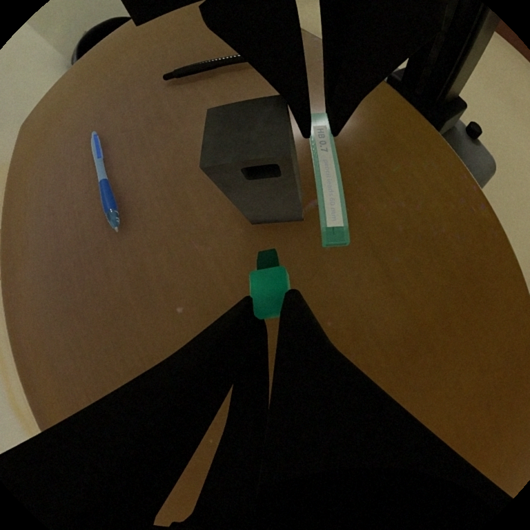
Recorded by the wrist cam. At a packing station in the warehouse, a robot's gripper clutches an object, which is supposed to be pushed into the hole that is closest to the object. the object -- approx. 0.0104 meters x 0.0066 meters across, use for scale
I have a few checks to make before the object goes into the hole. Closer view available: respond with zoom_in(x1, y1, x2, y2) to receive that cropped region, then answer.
zoom_in(150, 100, 420, 370)
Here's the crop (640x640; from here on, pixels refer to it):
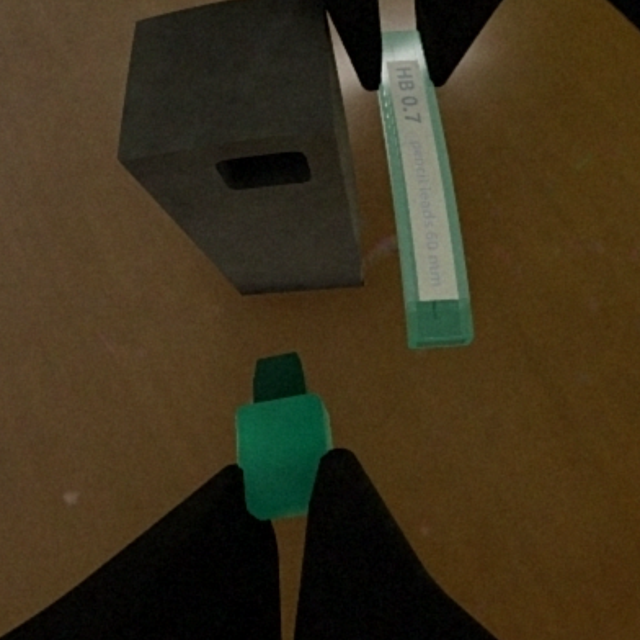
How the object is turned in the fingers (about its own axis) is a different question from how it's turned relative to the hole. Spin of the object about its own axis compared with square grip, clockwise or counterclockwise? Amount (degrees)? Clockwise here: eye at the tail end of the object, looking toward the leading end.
Counterclockwise, 2°
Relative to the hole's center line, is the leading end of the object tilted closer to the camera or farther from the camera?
Farther
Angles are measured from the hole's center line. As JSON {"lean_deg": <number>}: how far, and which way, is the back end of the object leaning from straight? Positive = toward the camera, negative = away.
{"lean_deg": 19}
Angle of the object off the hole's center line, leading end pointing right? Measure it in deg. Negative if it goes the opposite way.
-3
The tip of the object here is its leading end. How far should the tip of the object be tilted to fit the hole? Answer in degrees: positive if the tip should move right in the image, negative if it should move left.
+3°
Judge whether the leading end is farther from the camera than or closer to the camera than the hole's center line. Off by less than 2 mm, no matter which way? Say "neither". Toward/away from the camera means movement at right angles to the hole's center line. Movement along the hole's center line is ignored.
Closer
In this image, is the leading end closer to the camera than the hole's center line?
Yes
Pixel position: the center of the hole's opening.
x=264, y=171
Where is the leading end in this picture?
x=278, y=359
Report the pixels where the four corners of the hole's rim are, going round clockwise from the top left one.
x=212, y=162, x=303, y=150, x=313, y=181, x=230, y=191
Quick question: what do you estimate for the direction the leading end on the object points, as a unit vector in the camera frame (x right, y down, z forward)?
[-0.07, -0.89, 0.44]
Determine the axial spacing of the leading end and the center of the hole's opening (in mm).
28.6 mm
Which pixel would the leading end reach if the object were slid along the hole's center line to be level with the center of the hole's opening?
x=274, y=160
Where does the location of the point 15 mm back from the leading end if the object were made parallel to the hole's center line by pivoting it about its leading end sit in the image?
x=280, y=480
